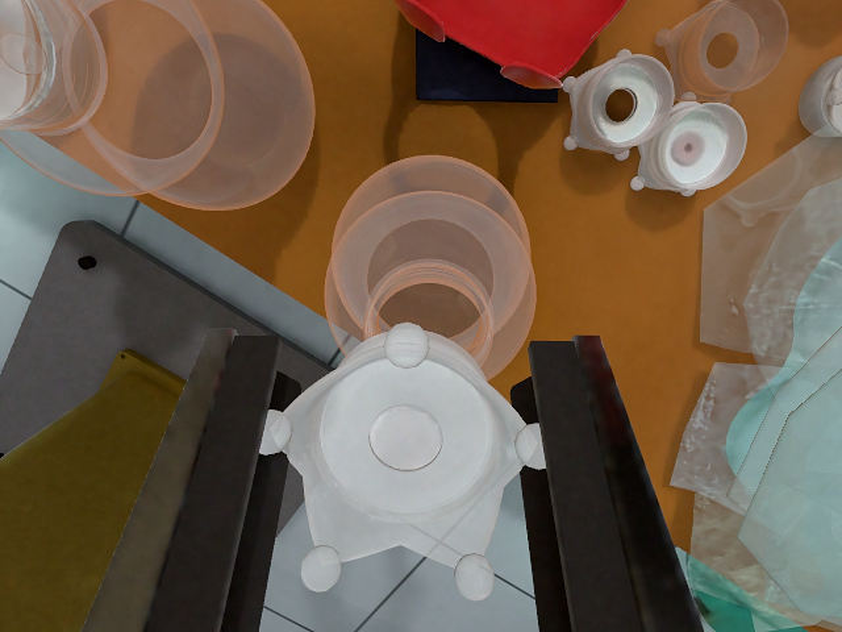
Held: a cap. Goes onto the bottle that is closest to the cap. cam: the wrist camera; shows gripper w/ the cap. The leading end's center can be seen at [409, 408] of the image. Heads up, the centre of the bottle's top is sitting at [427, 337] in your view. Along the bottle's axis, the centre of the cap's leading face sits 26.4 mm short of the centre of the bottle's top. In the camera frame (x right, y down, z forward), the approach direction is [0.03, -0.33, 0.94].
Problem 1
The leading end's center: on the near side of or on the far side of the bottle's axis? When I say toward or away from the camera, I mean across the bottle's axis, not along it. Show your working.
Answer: Leading end at [409, 408], bottle at [427, 337]
Gap along the axis ≈ 26.4 mm
Pushed straight on, it lands at [413, 360]
Its miss has a component of 24.2 px to the far side
Scale that way ≈ 3.19 px/mm
Offset = 24.2 / 3.19 = 7.6 mm
So: far side
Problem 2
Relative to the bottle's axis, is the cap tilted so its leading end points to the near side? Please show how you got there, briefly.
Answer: If it were straight, the cap would be seen about 31° from end-on
It's seen about 25° from end-on
Its back end leans 31 - 25 = 6° to the near side, so its leading end points to the far side
So: no
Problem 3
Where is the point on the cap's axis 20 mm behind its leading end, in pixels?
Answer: [404, 452]
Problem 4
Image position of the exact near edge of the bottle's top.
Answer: [432, 274]
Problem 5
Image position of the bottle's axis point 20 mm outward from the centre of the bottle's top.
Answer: [426, 368]
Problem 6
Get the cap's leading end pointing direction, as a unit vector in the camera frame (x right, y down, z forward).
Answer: [0.02, -0.22, 0.98]
